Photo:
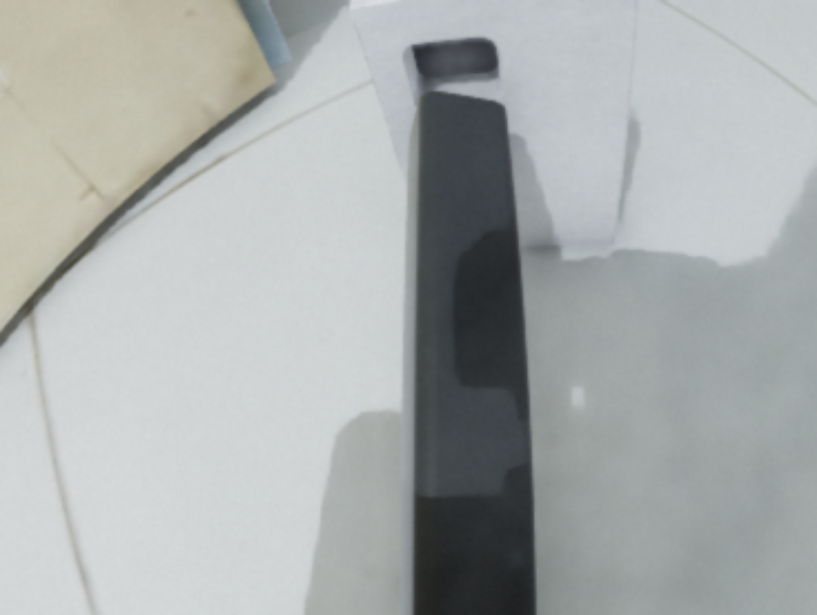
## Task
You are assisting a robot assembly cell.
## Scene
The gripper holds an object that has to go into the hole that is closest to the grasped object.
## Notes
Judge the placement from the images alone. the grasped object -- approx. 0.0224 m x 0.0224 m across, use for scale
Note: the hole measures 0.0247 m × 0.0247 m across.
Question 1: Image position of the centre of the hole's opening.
[453, 76]
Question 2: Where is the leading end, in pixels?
[456, 124]
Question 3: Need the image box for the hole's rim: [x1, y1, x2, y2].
[399, 35, 503, 114]
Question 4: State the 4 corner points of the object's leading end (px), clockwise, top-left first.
[421, 87], [510, 102], [486, 159], [406, 147]
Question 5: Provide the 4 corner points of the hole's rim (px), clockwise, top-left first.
[399, 46], [495, 35], [503, 106], [417, 114]
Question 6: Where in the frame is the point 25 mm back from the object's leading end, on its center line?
[458, 190]
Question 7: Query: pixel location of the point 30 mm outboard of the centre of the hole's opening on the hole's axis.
[453, 139]
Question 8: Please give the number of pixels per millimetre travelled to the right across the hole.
3.7
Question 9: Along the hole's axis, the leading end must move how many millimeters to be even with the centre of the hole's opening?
15.3 mm
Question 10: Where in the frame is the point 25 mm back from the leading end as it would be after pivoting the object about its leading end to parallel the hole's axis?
[456, 185]
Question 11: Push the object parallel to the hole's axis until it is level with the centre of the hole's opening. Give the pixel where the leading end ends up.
[456, 94]
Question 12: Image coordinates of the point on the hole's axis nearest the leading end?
[453, 106]
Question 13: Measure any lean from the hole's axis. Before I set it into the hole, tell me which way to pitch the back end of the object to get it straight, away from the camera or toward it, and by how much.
Toward the camera by 4°
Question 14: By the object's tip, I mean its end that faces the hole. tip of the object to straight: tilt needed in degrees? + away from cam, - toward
+4°
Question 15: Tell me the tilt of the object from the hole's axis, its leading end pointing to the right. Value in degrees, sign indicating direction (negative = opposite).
-1
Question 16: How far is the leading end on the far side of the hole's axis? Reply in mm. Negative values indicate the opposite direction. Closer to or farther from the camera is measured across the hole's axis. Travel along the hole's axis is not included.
+6.4
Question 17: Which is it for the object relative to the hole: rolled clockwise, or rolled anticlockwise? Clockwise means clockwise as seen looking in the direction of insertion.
clockwise
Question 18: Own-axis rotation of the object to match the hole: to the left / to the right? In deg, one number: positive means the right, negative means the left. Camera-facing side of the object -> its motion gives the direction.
-21
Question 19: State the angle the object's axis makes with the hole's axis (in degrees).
4
